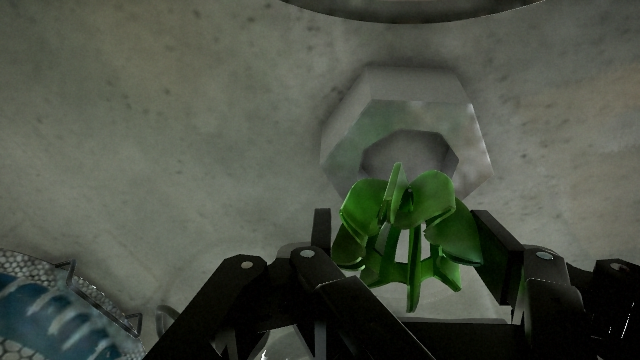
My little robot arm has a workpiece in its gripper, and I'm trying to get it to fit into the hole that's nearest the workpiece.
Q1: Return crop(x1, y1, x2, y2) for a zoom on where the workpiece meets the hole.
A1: crop(310, 70, 590, 350)
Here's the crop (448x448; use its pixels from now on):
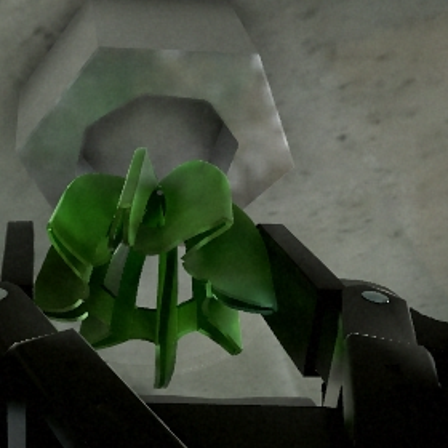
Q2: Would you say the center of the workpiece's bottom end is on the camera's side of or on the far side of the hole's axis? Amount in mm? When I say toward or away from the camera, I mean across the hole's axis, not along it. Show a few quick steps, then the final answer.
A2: Leading end at (159, 192), hole at (154, 161)
Gap along the axis ≈ 12.9 mm
Pushed straight in, it lands at (154, 166)
Its miss has a component of 5.8 px away from the camera
Scale that way ≈ 2.38 px/mm
Offset = 5.8 / 2.38 = 2.4 mm
=> 2.4 mm to the far side
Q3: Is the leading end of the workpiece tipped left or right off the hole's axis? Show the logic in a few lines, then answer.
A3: Leading end at (159, 192)
50 mm back along its center line: (143, 305)
If it were straight, that would be at (188, 325)
The difference has a component of 39.1 px left
At about 4.16 px/mm, that's 39.1 / 4.16 = 9.4 mm
Its rear end leans asin(9.4 / 50) = 11° that way, so its leading end points right
=> Right
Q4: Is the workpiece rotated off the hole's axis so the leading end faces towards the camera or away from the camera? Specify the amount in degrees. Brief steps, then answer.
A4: Leading end at (159, 192)
50 mm back along its center line: (143, 305)
If it were straight, that would be at (188, 325)
The difference has a component of 20.8 px towards the camera
At about 2.56 px/mm, that's 20.8 / 2.56 = 8.1 mm
Its rear end leans asin(8.1 / 50) = 9° that way, so its leading end points away from the camera
=> 9 degrees away
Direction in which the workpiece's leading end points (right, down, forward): [0.27, -0.53, 0.80]
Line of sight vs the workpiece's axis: 34 degrees
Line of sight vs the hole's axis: 39 degrees
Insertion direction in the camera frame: [0.05, -0.63, 0.77]
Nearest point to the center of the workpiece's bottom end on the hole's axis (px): (160, 186)
